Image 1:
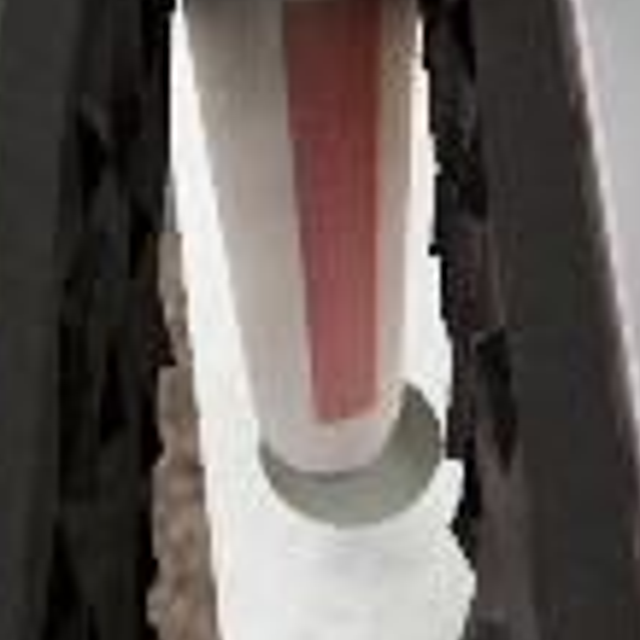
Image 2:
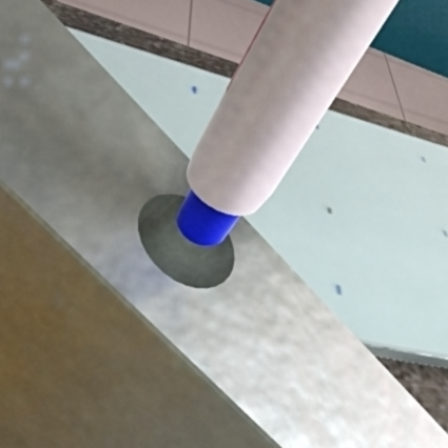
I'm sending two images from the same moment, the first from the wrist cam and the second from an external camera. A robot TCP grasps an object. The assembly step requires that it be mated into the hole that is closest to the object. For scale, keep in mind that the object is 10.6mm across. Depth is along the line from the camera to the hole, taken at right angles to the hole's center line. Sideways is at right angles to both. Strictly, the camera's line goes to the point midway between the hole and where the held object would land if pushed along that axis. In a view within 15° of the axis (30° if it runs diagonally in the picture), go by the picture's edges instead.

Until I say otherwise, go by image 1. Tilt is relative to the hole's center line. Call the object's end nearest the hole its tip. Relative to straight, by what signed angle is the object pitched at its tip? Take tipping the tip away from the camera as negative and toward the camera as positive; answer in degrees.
-14°
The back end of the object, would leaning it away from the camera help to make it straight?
Yes
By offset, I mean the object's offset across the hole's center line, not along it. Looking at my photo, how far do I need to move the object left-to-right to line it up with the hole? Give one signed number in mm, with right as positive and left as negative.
+1.6 mm
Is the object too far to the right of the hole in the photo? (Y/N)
N
